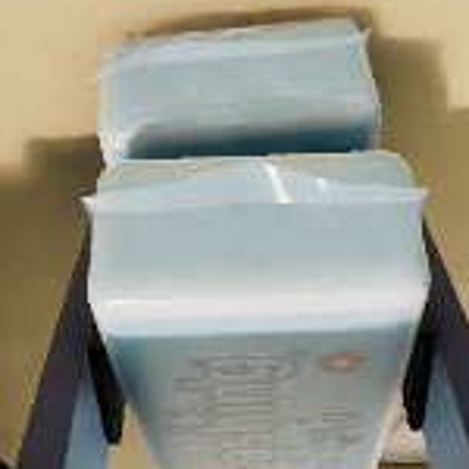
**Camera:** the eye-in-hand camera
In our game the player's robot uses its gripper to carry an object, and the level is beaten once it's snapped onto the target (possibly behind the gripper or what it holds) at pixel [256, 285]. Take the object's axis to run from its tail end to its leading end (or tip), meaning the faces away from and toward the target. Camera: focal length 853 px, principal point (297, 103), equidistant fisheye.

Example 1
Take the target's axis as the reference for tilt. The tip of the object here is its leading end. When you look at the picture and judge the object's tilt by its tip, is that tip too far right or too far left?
The tip is too far right.
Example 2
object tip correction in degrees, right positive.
-4
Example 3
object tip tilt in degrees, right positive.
4
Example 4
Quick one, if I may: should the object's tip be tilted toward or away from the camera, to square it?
Away
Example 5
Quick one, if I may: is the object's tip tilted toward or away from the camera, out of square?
Toward
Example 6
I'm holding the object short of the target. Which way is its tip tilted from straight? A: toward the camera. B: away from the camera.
A
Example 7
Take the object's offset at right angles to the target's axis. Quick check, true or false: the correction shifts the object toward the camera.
False
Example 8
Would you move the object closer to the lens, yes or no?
No
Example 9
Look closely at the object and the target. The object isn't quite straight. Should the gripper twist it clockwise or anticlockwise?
anticlockwise
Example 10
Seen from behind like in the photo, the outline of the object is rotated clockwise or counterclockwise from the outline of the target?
clockwise
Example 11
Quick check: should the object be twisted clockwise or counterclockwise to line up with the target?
counterclockwise
